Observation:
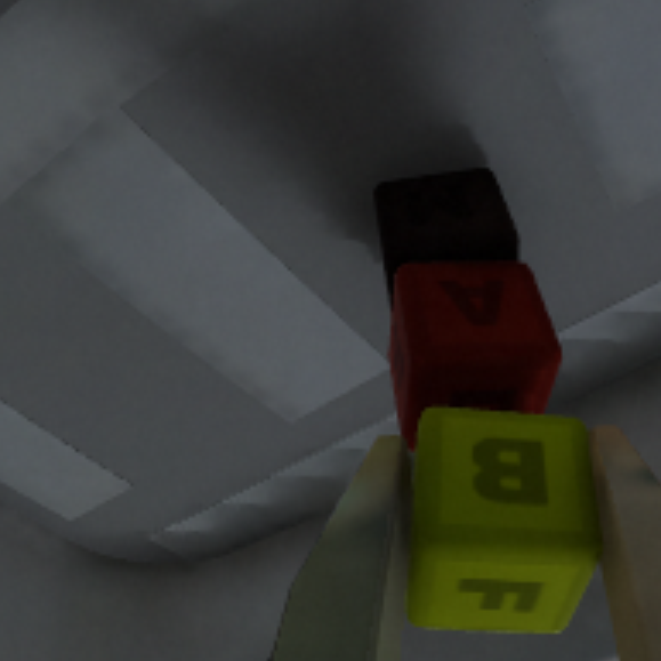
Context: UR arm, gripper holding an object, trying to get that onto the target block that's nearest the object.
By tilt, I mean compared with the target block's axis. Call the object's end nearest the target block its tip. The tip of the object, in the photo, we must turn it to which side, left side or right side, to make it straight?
left
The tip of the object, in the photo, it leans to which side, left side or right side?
right
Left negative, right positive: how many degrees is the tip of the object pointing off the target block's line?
10°
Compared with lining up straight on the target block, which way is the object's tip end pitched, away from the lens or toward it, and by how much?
Away from the lens, 7°
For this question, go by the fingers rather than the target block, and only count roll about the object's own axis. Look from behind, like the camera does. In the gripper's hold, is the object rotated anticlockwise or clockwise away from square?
It's rotated clockwise by 10 degrees.
